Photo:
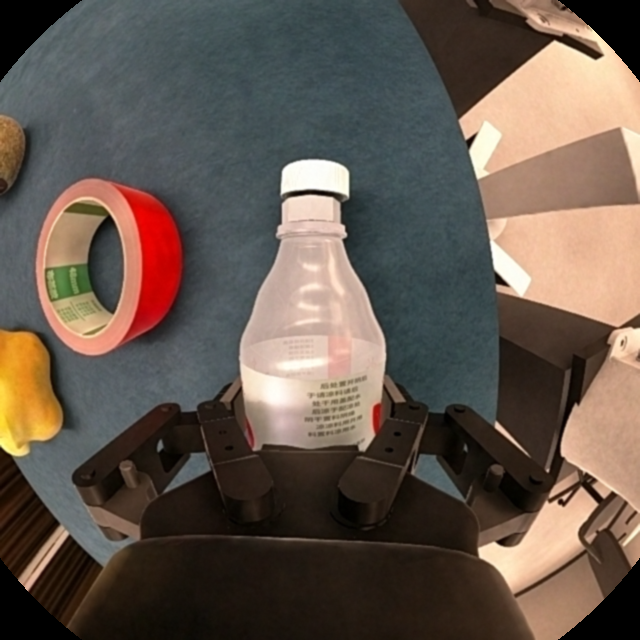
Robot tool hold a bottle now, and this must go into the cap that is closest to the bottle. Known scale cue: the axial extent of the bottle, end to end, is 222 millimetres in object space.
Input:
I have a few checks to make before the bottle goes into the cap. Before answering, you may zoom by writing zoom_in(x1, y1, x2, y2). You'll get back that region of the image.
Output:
zoom_in(240, 170, 450, 380)
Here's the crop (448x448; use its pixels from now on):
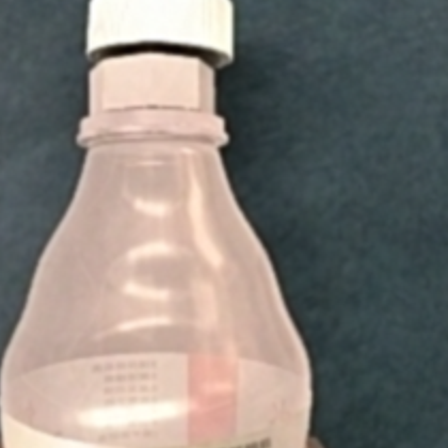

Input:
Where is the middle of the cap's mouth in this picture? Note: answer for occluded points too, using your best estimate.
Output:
(159, 58)

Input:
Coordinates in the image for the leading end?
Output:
(151, 69)

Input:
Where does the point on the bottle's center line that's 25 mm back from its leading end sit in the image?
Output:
(152, 183)

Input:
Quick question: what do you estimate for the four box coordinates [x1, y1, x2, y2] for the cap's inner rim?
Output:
[95, 43, 223, 69]

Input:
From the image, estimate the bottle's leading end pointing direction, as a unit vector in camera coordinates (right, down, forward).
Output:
[-0.01, -0.99, -0.17]

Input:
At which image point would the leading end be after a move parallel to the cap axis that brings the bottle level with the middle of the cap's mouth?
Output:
(152, 55)

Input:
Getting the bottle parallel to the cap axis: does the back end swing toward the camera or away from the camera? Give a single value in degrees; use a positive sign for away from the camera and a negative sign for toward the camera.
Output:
+3.7

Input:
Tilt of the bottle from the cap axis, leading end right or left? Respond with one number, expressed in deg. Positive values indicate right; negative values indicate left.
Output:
-1.9

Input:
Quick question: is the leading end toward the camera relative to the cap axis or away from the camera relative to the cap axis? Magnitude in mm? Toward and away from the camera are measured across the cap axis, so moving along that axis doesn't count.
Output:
Unclear from this view: somewhere between 5.0 mm toward and 5.0 mm away. A closer look or another angle would help.
